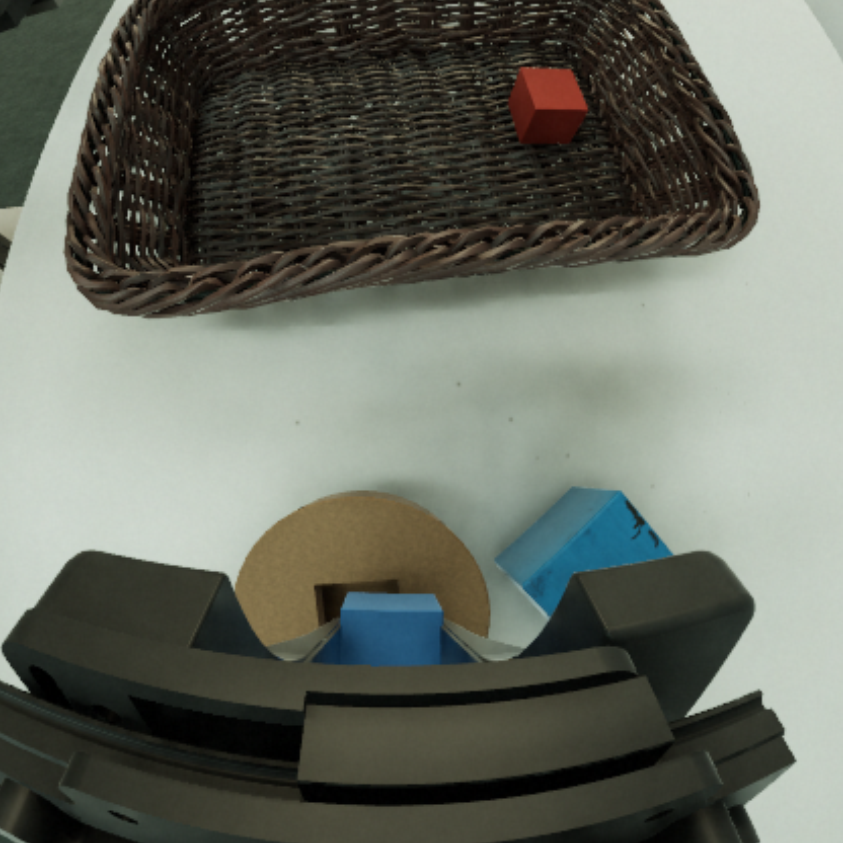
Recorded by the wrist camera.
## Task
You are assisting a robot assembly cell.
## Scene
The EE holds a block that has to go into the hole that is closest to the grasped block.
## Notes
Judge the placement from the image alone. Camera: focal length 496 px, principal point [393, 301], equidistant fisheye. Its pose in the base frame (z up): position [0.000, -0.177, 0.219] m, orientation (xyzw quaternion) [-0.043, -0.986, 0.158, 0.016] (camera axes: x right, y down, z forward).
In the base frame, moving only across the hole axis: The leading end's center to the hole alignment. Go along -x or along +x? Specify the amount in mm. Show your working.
Move right ≈ -10.7 mm, along [-0.99, 0.14, 0.00]
Move to the far side ≈ 0.3 mm, along [0.14, 0.99, 0.00]
x: -10.7 × -0.99 + 0.3 × 0.14 = 10.6 mm
Answer: +x, 10.6 mm

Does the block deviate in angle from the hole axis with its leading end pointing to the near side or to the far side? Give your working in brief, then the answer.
If it were straight, the block would be seen about 20° from end-on
It's seen about 15° from end-on
Its rear end leans 20 - 15 = 5° to the near side, so its leading end points to the far side
Answer: far side

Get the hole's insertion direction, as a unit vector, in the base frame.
[0.00, 0.00, -1.00]

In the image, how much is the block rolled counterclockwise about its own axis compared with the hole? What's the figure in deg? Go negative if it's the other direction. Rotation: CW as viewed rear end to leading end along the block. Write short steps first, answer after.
Across its leading end, its midline runs from [346, 631] to [433, 633]
Matched to the hole, that would run from [346, 636] to [433, 628]
So it's rolled about 7° clockwise
Answer: -7

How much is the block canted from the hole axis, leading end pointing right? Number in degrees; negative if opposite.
0

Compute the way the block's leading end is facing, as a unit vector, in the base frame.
[0.00, 0.08, -1.00]

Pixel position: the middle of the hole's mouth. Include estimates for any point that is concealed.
[359, 620]

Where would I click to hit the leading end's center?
[389, 633]

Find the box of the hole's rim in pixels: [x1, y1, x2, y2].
[313, 579, 405, 658]

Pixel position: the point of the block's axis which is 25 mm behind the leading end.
[390, 653]

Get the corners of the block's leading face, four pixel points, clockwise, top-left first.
[347, 591], [434, 593], [432, 671], [345, 669]

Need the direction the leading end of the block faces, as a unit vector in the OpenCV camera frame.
[-0.02, 0.39, 0.92]

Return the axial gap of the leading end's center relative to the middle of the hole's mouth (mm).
12.7 mm

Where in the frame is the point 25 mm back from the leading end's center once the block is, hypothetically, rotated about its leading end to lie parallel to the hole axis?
[391, 660]

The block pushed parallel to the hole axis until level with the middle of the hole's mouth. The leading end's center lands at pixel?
[389, 621]
